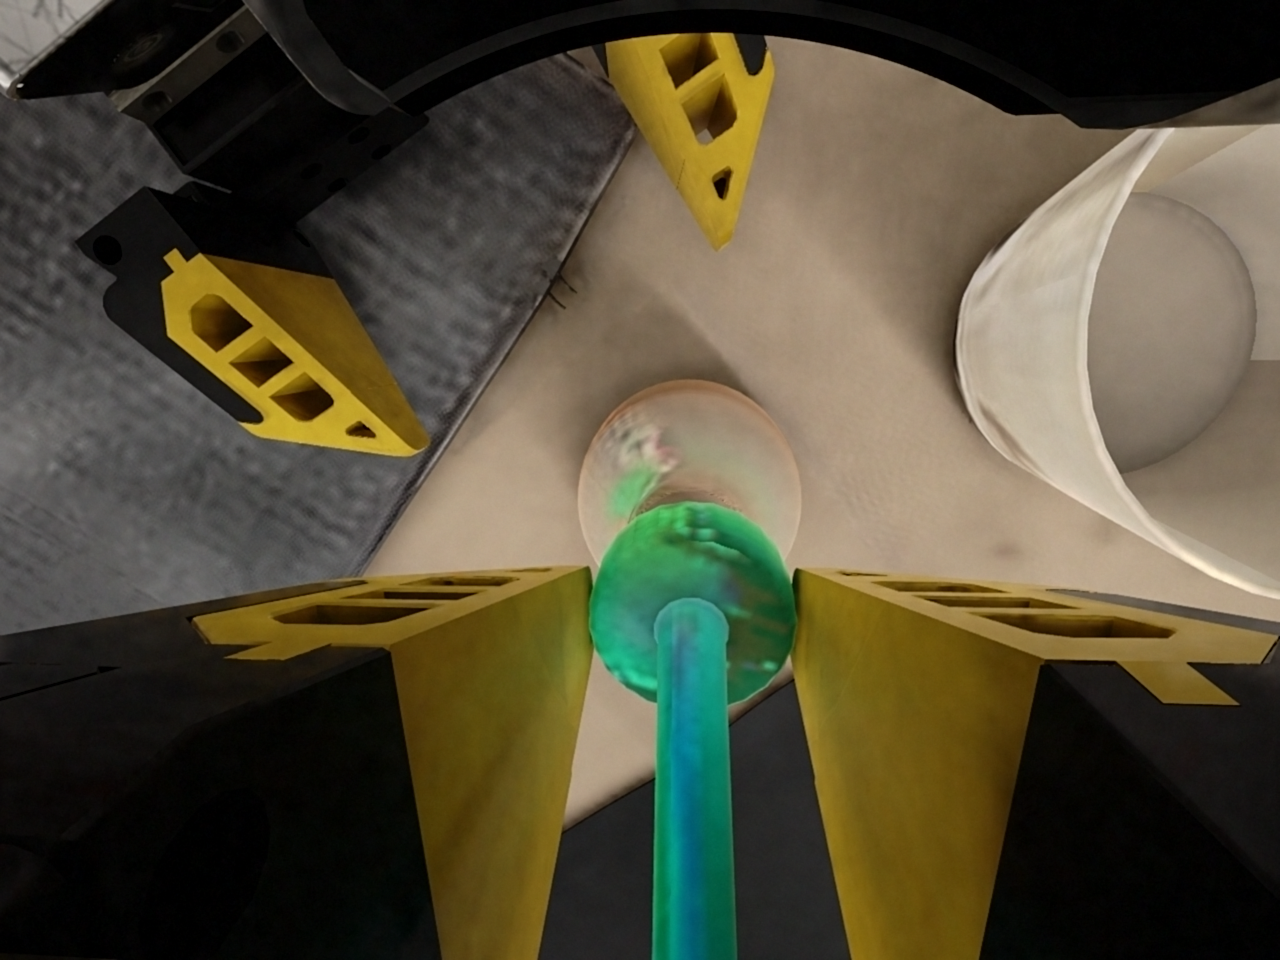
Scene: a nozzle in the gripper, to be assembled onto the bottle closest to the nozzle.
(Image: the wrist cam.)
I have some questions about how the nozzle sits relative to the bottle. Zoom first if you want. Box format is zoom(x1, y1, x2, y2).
zoom(280, 280, 960, 960)
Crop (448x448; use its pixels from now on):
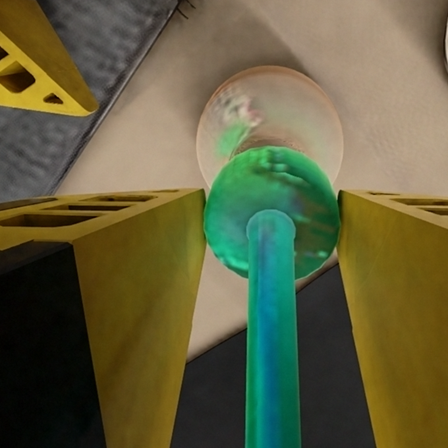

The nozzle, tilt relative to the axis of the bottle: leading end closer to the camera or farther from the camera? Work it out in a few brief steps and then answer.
Leading end at [271, 204]
50 mm back along its center line: [268, 375]
If it were straight, that would be at [275, 330]
The difference has a component of 47.5 px farther from the camera
At about 6.62 px/mm, that's 47.5 / 6.62 = 7.2 mm
Its rear end leans asin(7.2 / 50) = 8° that way, so its leading end points closer to the camera
So: closer

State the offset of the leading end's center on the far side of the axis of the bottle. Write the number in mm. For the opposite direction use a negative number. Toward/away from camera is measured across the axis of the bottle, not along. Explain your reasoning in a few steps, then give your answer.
Leading end at [271, 204], bottle at [269, 177]
Gap along the axis ≈ 25.2 mm
Pushed straight on, it lands at [270, 176]
Its miss has a component of 0.2 px closer to the camera
Scale that way ≈ 3.08 px/mm
Offset = 0.2 / 3.08 = 0.1 mm
So: -0.1

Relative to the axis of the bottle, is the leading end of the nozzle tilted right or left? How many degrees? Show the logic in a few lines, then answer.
Leading end at [271, 204]
50 mm back along its center line: [268, 375]
If it were straight, that would be at [275, 330]
The difference has a component of 8.5 px left
At about 7.4 px/mm, that's 8.5 / 7.4 = 1.1 mm
Its rear end leans asin(1.1 / 50) = 1° that way, so its leading end points right
So: 1° right
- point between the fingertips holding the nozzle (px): [270, 214]
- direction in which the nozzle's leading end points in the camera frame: [0.09, -0.30, 0.95]
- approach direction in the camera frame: [0.07, -0.16, 0.98]
